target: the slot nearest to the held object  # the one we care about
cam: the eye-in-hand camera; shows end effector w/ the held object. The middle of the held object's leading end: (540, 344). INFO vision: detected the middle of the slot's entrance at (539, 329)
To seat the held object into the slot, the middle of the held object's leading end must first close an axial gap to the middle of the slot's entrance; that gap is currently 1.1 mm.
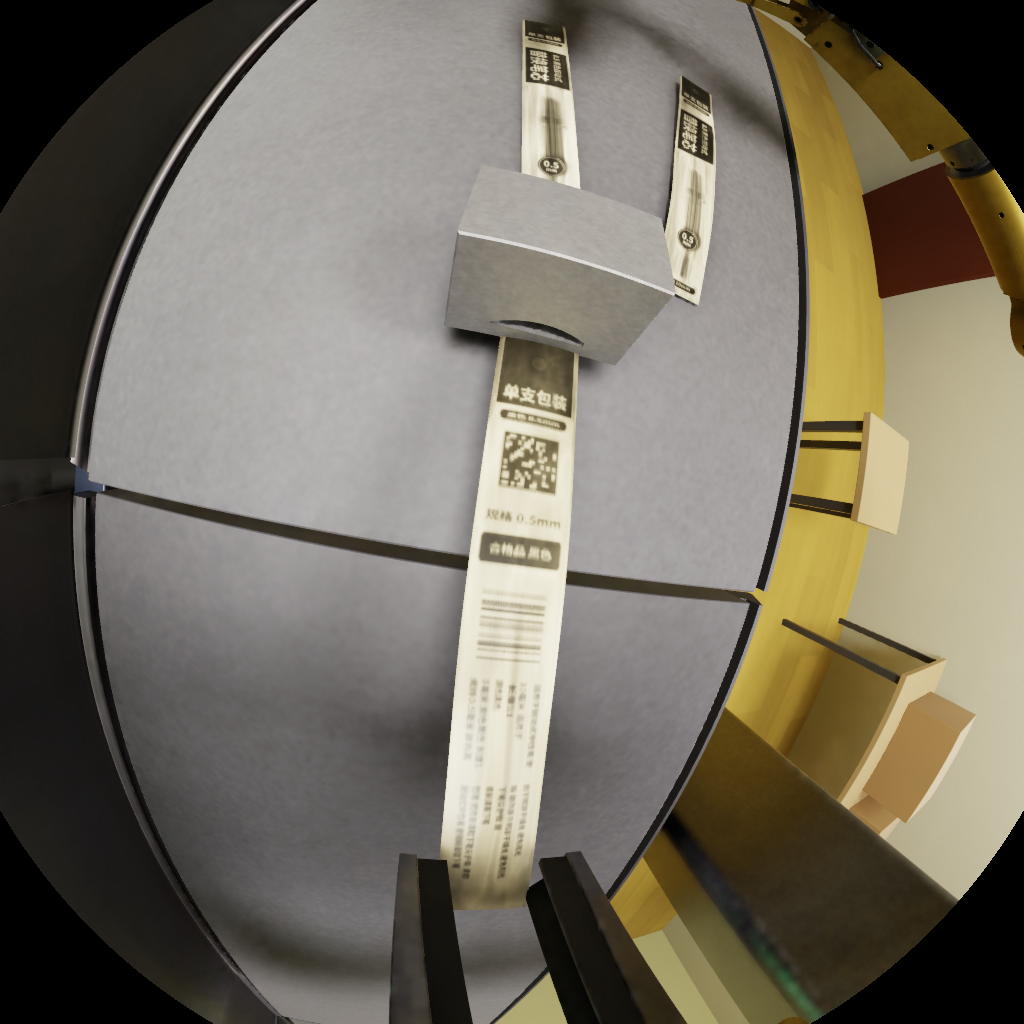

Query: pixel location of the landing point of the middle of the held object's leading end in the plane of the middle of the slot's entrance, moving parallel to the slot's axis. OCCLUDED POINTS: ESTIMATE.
(541, 341)
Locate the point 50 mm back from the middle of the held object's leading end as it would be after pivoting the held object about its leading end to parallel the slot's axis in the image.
(525, 490)
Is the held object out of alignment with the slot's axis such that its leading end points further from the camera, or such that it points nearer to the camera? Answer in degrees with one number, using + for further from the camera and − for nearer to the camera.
+1
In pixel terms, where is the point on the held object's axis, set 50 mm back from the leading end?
(527, 489)
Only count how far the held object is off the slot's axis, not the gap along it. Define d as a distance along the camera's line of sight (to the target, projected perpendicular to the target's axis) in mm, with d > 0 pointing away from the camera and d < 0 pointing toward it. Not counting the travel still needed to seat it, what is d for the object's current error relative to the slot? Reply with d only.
6.2
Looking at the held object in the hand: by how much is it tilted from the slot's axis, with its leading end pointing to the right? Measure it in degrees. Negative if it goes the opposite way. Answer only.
-1
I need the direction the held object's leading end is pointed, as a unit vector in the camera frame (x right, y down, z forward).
[0.10, -0.96, 0.27]
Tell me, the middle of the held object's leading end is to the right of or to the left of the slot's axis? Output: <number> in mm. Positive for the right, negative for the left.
+0.9
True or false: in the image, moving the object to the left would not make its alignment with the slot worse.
True
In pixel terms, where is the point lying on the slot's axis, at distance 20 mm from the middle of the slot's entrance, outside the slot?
(533, 381)
